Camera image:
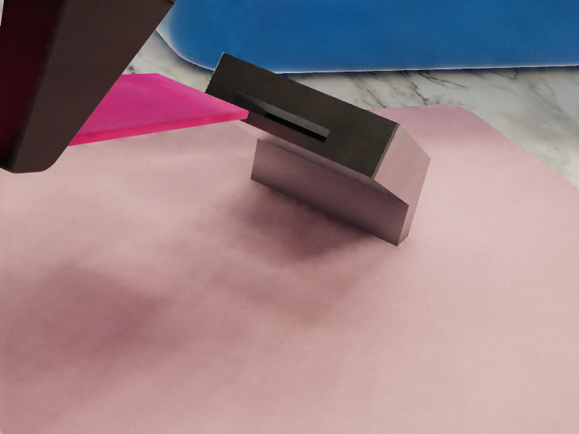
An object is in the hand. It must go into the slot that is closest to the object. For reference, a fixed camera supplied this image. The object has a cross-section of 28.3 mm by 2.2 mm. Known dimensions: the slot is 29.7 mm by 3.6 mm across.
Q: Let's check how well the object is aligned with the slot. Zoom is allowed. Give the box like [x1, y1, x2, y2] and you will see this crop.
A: [70, 0, 390, 320]
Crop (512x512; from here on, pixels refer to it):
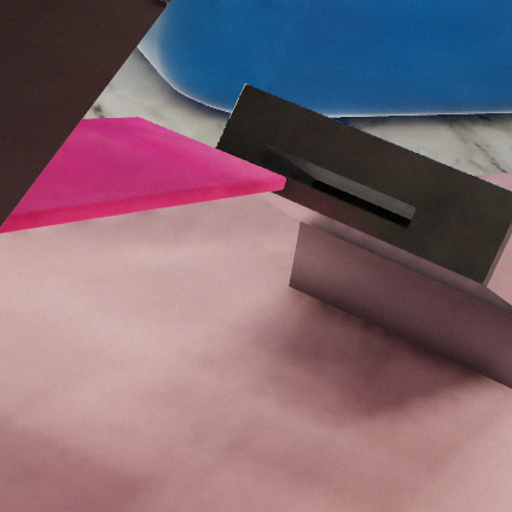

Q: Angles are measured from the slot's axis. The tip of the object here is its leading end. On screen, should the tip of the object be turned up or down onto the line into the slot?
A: down

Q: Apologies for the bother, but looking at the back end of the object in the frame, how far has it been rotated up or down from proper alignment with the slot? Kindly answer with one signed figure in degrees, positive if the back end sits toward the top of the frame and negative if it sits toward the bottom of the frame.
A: -17.3°

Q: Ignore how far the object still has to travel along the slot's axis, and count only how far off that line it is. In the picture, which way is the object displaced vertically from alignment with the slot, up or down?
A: Up

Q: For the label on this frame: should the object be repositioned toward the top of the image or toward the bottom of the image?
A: Bottom

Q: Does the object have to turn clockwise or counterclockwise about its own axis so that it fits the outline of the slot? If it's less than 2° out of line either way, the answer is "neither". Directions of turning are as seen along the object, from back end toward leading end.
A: neither

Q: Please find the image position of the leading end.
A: (210, 152)

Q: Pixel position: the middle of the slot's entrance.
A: (334, 184)

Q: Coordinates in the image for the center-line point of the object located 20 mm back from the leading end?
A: (147, 158)

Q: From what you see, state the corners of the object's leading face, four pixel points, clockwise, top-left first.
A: (139, 116), (287, 176), (283, 189), (136, 129)

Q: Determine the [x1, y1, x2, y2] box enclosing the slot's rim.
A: [255, 143, 416, 228]

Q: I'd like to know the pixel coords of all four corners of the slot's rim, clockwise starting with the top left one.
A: (264, 143), (416, 207), (407, 228), (255, 162)

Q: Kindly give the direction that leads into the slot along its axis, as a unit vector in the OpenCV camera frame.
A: [0.33, 0.14, 0.93]

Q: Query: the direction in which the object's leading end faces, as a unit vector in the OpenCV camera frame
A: [0.37, -0.17, 0.91]

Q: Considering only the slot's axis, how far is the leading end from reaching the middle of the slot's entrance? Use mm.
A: 12.5 mm

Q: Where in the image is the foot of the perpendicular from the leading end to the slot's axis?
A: (306, 165)

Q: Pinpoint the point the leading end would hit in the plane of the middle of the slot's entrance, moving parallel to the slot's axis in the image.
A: (241, 172)

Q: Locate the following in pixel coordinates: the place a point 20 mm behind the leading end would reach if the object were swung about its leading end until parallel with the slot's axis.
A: (152, 116)
